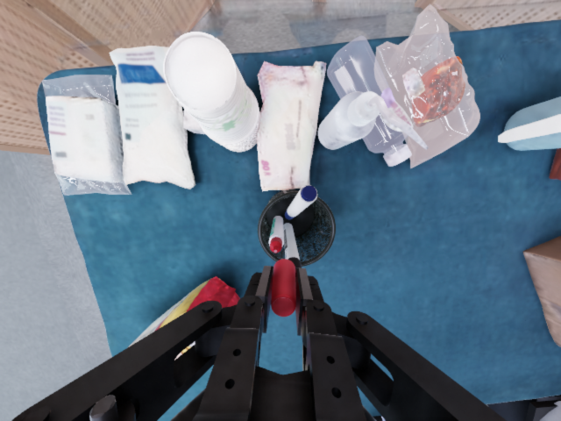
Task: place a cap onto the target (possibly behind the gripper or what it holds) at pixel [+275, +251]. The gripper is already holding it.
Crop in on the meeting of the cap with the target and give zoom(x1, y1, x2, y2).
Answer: zoom(240, 210, 340, 310)
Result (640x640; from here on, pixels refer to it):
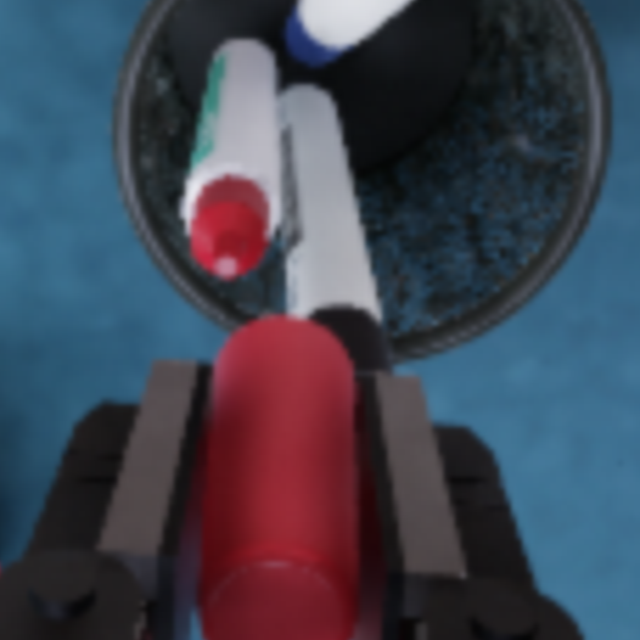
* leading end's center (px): x=283, y=380
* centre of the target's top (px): x=227, y=266
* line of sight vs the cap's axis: 28 degrees
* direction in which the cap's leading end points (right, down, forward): [0.03, -0.17, 0.98]
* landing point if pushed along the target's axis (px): x=274, y=284
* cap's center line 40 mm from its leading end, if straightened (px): x=305, y=597
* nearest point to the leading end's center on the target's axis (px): x=227, y=359
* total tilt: 4 degrees
